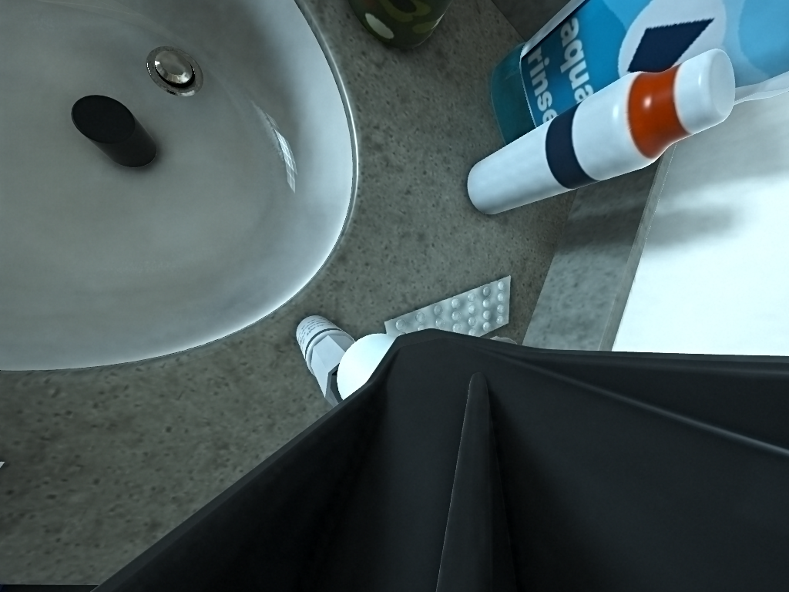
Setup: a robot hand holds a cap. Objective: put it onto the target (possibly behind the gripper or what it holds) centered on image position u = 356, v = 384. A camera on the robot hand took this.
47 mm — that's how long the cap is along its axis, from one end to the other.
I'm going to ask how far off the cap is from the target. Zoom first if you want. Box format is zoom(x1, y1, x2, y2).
zoom(280, 270, 450, 440)
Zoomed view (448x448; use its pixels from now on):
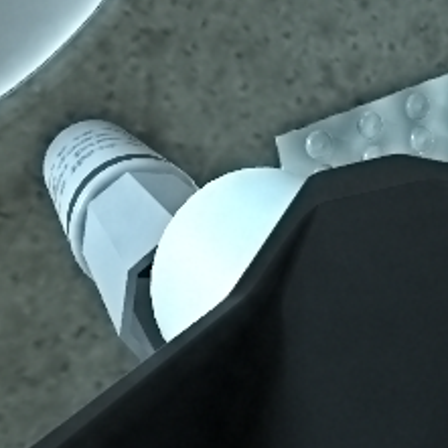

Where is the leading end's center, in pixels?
[245, 264]

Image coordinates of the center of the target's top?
[201, 302]

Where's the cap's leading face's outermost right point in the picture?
[331, 249]

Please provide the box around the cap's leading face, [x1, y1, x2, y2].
[147, 165, 330, 363]

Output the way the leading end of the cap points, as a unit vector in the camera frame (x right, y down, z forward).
[-0.49, -0.10, 0.86]

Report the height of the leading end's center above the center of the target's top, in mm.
4

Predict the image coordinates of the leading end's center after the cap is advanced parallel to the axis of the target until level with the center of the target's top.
[237, 256]

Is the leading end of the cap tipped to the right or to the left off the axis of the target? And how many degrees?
6° left

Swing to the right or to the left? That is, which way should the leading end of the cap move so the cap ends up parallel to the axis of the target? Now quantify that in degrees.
6° right

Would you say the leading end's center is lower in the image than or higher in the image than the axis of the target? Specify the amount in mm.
6 mm higher

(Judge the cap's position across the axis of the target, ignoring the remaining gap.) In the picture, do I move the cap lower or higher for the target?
Move it lower in the picture.

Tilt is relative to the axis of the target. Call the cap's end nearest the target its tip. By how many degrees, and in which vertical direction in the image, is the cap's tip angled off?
3° up
